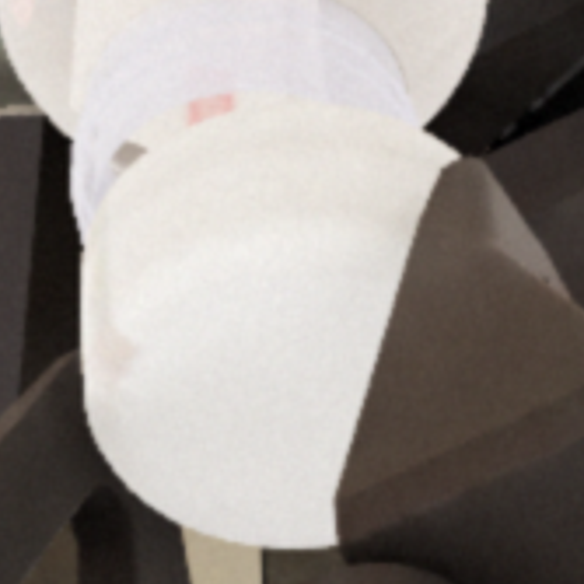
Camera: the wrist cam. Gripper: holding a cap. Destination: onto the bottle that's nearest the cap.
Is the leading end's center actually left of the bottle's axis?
no
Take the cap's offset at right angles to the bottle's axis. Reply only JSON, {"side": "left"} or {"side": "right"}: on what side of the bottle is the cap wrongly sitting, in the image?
{"side": "right"}
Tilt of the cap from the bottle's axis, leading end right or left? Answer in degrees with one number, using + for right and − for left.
0
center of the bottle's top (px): (251, 221)
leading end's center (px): (297, 266)
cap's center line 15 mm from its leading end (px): (303, 372)
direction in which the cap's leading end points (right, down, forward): [-0.06, -0.62, 0.78]
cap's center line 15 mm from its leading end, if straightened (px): (304, 373)
